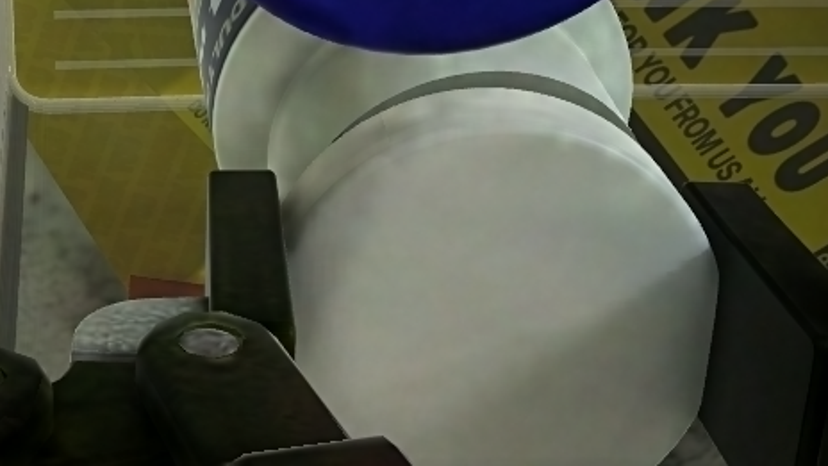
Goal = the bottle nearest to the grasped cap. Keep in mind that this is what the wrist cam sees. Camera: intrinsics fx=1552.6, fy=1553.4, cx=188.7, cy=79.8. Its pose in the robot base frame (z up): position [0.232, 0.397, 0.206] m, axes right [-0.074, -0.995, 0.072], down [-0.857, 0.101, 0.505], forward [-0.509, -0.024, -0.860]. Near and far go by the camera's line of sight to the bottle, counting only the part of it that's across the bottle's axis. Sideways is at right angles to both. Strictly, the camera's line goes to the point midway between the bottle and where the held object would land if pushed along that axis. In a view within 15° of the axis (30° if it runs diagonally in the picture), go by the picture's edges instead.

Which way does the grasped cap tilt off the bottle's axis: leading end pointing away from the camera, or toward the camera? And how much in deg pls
away, 12°
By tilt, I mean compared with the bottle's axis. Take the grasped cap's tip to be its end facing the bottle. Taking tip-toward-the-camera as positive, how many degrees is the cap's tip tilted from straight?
-12 degrees
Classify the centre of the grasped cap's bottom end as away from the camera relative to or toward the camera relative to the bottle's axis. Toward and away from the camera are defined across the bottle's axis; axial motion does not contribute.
away
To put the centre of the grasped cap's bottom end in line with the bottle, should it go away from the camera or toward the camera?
toward
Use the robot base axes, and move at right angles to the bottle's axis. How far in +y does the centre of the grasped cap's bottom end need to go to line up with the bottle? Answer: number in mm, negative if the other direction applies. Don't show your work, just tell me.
-1.2
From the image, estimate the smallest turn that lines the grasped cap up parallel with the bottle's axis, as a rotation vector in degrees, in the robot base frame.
[4, -12, 0]
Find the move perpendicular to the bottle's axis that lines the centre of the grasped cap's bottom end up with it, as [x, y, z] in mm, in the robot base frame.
[2.7, -1.2, 0.0]
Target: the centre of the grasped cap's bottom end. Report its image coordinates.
[474, 292]
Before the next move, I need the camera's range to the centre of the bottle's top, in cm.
17.4 cm
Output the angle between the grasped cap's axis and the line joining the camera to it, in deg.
28°
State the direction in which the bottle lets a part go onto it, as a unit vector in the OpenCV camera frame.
[-0.07, -0.50, 0.86]
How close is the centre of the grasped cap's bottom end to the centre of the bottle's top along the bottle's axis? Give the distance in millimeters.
6.7 mm
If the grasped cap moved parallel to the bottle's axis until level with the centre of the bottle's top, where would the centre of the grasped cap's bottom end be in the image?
[460, 254]
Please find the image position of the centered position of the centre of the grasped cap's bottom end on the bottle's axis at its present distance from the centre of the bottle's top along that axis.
[486, 271]
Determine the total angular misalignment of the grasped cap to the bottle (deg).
12°
